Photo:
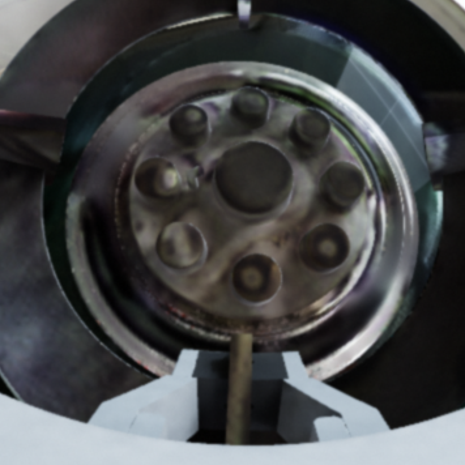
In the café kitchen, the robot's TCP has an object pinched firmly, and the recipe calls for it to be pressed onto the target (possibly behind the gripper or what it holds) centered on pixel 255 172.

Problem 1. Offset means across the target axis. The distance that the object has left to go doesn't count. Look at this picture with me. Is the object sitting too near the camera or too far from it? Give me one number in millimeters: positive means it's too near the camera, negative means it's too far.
+13.8 mm

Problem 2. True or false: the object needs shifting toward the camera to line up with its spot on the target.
False

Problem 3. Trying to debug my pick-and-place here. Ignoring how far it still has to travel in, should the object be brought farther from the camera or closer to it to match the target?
Farther

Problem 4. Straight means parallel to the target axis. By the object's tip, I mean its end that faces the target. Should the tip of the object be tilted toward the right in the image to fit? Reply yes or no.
no

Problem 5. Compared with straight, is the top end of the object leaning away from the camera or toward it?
Toward

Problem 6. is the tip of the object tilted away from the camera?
yes

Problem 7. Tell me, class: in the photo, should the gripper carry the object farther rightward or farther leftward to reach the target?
It should carry it farther rightward.

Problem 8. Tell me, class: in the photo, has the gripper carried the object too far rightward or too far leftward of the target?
It has carried it too far leftward.

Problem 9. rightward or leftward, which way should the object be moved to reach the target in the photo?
rightward
